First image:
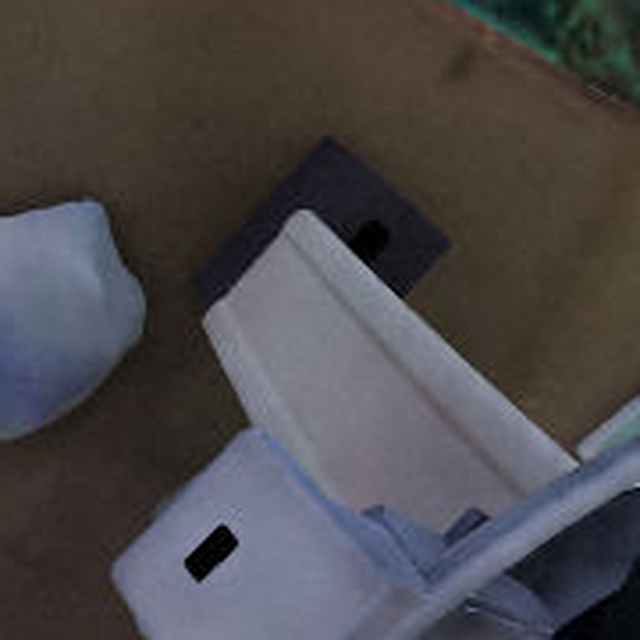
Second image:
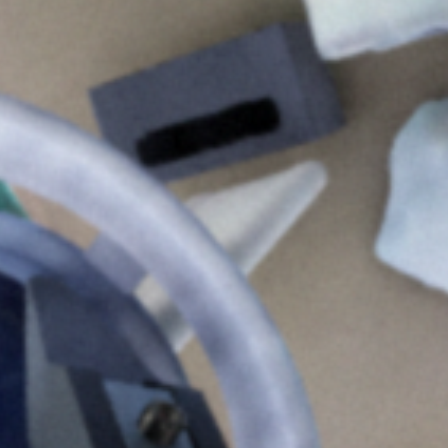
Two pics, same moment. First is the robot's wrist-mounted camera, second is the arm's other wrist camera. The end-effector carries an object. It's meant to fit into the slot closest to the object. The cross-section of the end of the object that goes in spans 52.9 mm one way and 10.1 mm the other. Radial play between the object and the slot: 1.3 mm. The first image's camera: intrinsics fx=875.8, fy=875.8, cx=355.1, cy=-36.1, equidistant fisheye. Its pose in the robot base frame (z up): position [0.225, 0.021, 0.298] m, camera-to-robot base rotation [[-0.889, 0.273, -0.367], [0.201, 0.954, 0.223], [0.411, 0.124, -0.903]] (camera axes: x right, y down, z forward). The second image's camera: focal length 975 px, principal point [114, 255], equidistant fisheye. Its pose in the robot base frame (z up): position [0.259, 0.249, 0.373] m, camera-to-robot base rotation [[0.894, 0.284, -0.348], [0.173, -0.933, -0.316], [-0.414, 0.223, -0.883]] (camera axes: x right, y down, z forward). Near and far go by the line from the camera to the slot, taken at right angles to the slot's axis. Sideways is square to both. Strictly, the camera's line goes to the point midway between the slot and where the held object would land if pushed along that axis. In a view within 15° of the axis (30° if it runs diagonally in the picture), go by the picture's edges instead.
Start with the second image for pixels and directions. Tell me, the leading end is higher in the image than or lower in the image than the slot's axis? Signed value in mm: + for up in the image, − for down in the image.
-26.2

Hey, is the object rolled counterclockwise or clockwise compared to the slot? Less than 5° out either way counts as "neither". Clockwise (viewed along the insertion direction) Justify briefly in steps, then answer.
Across its leading end, its midline runs from [250, 179] to [260, 206]
Matched to the slot, that would run from [251, 178] to [260, 206]
So it's rolled about 2° counterclockwise
Final answer: neither

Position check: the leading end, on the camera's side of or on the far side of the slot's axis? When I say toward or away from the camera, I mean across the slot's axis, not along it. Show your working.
The second image: leading end at [255, 192], slot at [206, 132]
The first image: leading end at [260, 272], slot at [330, 284]
Let g be the gap along the axis, d the offset away from the second image's camera, and s the offset downward in the second image
s ≈ 26.2 mm
In the second image it looks -10.0 mm out along the axis: 0.35 g + 0.93 d - 0.1 s = -10.0
In the first image it looks -17.9 mm out along the axis: 0.59 g - 0.22 d - 0.78 s = -17.9
Solving: g = 1.2 mm, d = -8.4 mm
Final answer: Camera's side

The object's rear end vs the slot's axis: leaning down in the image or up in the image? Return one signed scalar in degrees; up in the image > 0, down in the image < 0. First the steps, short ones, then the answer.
Leading end at [255, 192]
50 mm back along its center line: [211, 231]
If it were straight, that would be at [208, 219]
The difference has a component of 12.2 px down in the image
At about 3.31 px/mm, that's 12.2 / 3.31 = 3.7 mm
Its rear end leans asin(3.7 / 50) = 4° that way, so its leading end points up in the image
Final answer: -4
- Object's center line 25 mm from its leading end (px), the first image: [282, 304]
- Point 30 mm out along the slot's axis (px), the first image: [367, 325]
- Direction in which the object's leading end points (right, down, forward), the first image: [-0.37, -0.07, 0.93]
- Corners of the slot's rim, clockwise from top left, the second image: [132, 137], [272, 92], [284, 128], [142, 170]
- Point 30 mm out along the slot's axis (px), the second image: [175, 142]
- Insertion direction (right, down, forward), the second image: [0.41, -0.22, 0.88]
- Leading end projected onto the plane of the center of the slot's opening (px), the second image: [256, 191]
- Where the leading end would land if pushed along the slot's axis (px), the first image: [258, 271]
